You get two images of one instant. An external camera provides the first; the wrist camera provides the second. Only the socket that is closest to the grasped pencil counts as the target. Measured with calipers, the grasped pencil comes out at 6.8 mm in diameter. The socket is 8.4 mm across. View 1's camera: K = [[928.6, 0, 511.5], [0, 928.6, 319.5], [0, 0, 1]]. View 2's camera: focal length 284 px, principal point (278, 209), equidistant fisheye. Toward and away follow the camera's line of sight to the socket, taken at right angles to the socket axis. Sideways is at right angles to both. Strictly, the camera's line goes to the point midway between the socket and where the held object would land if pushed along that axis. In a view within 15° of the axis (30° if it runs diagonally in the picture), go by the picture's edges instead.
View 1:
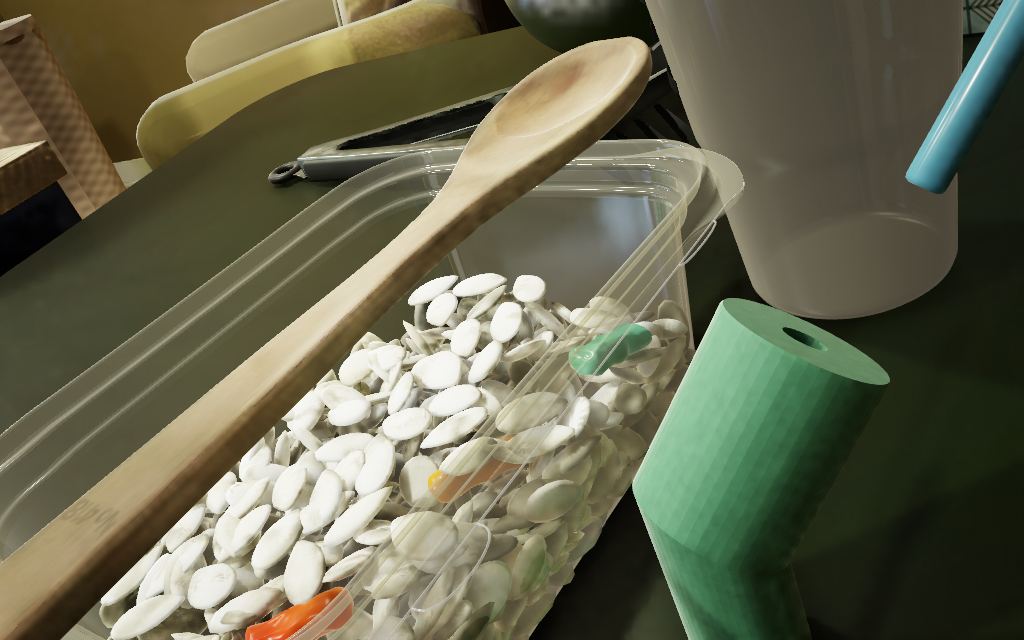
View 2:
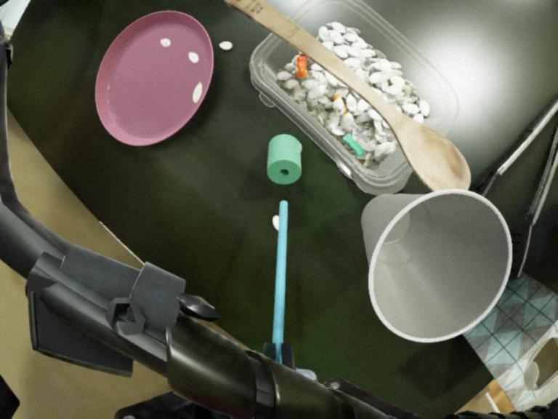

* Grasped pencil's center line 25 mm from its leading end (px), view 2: (282, 226)
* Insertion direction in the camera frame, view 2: [0.02, -0.77, 0.63]
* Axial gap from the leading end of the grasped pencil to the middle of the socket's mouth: 0.0305 m

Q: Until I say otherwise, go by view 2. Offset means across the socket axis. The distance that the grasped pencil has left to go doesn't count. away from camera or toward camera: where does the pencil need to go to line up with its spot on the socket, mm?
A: toward camera, 6.1 mm

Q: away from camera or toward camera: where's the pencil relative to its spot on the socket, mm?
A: away from camera, 6.1 mm
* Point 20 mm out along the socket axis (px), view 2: (284, 188)
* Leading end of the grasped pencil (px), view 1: (922, 188)
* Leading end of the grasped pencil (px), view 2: (283, 202)
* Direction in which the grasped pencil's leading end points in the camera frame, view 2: [0.04, -0.78, 0.62]

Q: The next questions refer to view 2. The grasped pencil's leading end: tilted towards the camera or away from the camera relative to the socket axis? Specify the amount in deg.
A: 1 deg towards

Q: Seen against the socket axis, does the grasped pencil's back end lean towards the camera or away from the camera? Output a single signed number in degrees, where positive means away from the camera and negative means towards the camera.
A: 1
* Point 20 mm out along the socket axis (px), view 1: (860, 233)
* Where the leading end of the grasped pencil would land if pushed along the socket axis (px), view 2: (284, 177)

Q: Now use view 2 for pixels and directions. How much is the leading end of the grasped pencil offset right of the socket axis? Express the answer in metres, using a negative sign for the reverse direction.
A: 0.0000

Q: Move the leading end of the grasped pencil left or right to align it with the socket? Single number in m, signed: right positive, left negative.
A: 0.0000
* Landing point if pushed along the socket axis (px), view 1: (835, 349)
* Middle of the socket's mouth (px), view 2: (284, 172)
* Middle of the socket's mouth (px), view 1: (804, 338)

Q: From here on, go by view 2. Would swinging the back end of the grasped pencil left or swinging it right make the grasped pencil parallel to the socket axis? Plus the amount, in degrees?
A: 1 deg right

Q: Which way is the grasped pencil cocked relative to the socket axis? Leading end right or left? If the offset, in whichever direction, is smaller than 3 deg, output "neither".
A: neither
